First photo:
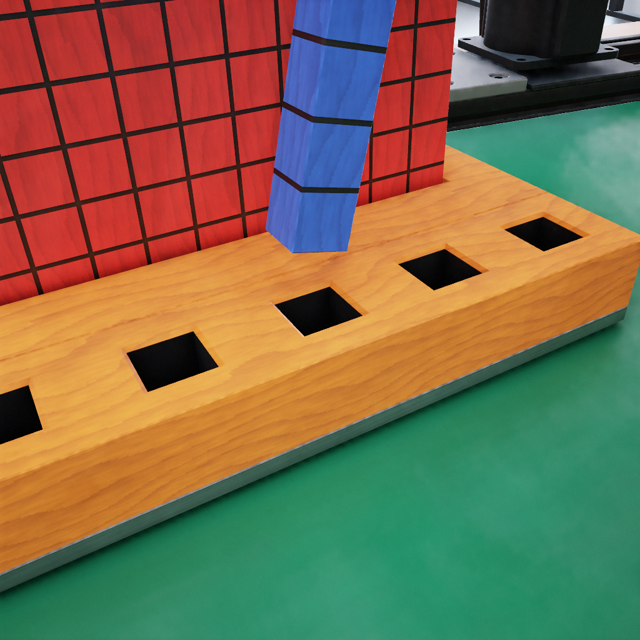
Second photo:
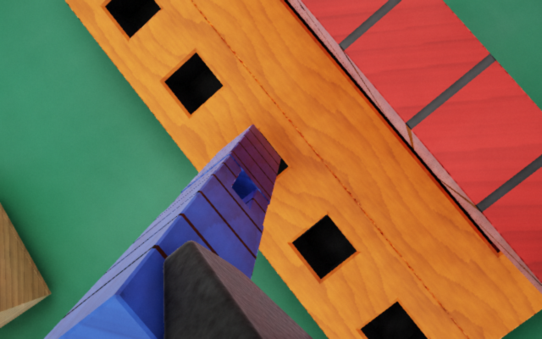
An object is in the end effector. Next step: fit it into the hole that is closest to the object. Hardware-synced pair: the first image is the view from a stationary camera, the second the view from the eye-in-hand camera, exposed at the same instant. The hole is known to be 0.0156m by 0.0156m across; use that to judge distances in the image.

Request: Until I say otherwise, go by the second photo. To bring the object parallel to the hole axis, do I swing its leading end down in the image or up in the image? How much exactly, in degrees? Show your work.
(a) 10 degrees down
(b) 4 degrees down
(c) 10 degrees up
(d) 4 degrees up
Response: Leading end at (250, 154)
50 mm back along its center line: (231, 188)
If it were straight, that would be at (193, 152)
The difference has a component of 35.4 px down in the image
At about 4.29 px/mm, that's 35.4 / 4.29 = 8.3 mm
Its rear end leans asin(8.3 / 50) = 10° that way, so its leading end points up in the image
=> a

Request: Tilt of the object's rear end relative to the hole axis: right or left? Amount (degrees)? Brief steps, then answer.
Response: Leading end at (250, 154)
50 mm back along its center line: (231, 188)
If it were straight, that would be at (193, 152)
The difference has a component of 35.1 px right
At about 4.08 px/mm, that's 35.1 / 4.08 = 8.6 mm
Its rear end leans asin(8.6 / 50) = 10° that way, so its leading end points left
=> right, 10 degrees

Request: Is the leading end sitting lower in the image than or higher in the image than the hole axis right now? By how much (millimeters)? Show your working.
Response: Leading end at (250, 154), hole at (256, 163)
Gap along the axis ≈ 16.1 mm
Pushed straight in, it lands at (262, 155)
Its miss has a component of 7.8 px up in the image
Scale that way ≈ 2.95 px/mm
Offset = 7.8 / 2.95 = 2.6 mm
=> higher, 2.6 mm
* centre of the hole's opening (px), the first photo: (317, 306)
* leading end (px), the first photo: (305, 240)
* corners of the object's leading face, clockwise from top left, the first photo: (264, 230), (318, 229), (347, 251), (291, 253)
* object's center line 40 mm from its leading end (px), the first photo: (337, 51)
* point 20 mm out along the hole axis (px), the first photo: (315, 230)
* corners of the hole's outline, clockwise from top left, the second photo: (223, 160), (259, 129), (289, 166), (253, 197)
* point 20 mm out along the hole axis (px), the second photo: (239, 163)
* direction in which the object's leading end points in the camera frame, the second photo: [0.06, -0.18, 0.98]
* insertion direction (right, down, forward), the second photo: [0.23, -0.01, 0.97]
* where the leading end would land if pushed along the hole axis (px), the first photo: (308, 301)

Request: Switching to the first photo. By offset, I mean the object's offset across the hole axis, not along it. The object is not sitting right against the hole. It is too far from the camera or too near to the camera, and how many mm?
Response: Too far from the camera, by 2.7 mm.
